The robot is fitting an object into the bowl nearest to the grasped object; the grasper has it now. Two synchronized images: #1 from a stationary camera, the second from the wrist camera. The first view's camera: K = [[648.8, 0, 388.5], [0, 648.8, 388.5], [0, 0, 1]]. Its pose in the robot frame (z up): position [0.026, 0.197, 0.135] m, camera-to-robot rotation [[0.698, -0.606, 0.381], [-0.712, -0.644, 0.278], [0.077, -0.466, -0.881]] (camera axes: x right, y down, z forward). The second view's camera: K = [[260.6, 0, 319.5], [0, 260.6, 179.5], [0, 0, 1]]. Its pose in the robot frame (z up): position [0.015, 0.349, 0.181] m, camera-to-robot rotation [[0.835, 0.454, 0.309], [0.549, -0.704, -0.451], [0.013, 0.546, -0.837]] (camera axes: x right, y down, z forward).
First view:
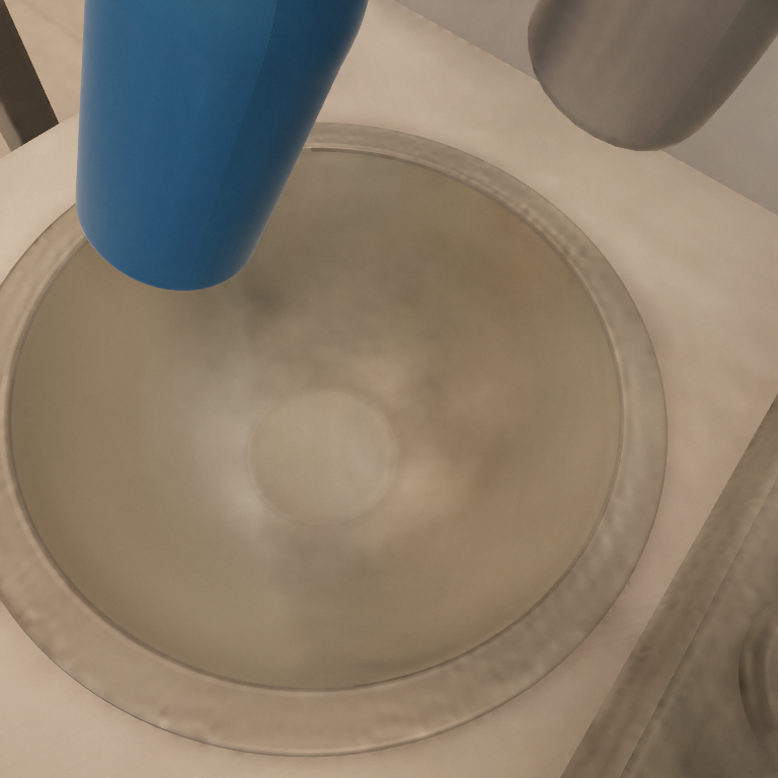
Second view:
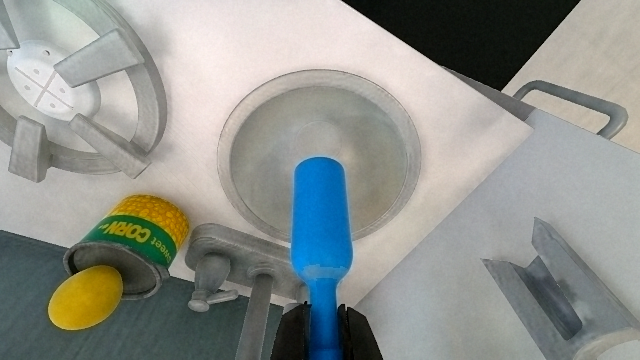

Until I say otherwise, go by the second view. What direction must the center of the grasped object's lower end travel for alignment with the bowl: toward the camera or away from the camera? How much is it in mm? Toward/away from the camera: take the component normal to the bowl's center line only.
away, 29 mm
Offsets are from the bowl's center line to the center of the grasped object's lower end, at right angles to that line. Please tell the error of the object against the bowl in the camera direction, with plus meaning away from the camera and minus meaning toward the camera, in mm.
-29 mm
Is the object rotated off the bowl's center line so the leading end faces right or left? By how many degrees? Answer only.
0°
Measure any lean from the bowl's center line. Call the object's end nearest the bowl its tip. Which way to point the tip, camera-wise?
Away from the camera.
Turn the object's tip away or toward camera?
away
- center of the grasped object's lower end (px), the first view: (170, 221)
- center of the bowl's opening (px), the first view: (327, 359)
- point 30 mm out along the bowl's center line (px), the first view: (326, 282)
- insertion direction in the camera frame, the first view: [-0.08, 0.47, 0.88]
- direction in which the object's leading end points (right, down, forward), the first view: [-0.43, 0.37, 0.82]
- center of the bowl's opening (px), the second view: (319, 177)
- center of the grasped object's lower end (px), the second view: (319, 171)
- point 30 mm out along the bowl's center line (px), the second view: (320, 199)
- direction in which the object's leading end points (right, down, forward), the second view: [-0.03, -0.81, 0.58]
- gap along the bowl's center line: 39 mm
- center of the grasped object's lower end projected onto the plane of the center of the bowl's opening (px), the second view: (318, 144)
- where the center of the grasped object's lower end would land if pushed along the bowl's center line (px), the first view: (206, 336)
